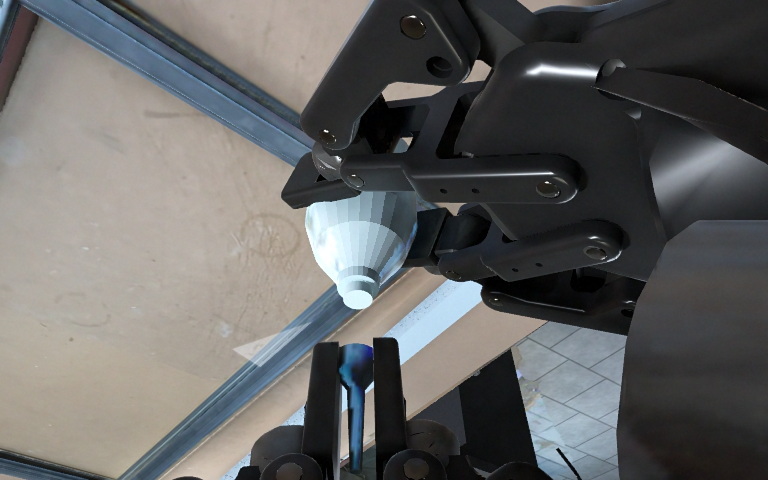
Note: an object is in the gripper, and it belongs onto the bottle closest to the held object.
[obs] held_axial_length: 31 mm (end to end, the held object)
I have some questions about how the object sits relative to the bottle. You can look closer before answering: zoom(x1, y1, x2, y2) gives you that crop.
zoom(240, 220, 500, 480)
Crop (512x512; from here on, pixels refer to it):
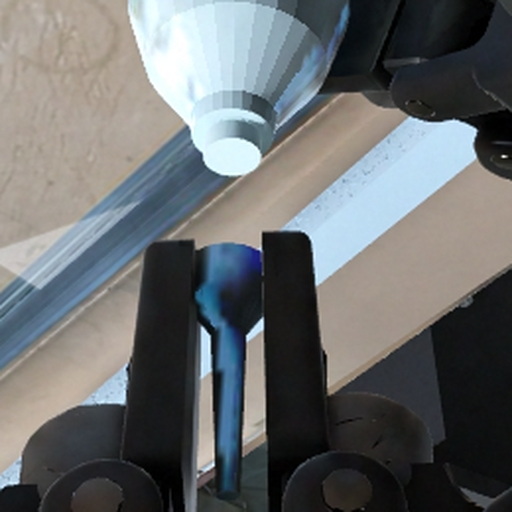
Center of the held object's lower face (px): (228, 270)
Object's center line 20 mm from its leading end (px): (226, 404)
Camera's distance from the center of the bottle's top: 17.2 cm
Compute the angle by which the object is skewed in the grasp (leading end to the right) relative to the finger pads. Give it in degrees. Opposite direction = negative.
1
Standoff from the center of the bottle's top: 22.4 mm
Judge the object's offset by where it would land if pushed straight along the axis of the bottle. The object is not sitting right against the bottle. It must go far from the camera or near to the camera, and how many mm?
Far from the camera, by 1.9 mm.
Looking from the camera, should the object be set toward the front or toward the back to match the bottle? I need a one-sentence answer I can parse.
It should be set toward the back.
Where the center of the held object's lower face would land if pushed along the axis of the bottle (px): (230, 149)
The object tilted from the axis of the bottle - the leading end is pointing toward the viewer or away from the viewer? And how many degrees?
1 deg toward
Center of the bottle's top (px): (232, 157)
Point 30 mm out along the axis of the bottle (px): (229, 325)
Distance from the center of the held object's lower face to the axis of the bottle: 2.0 mm
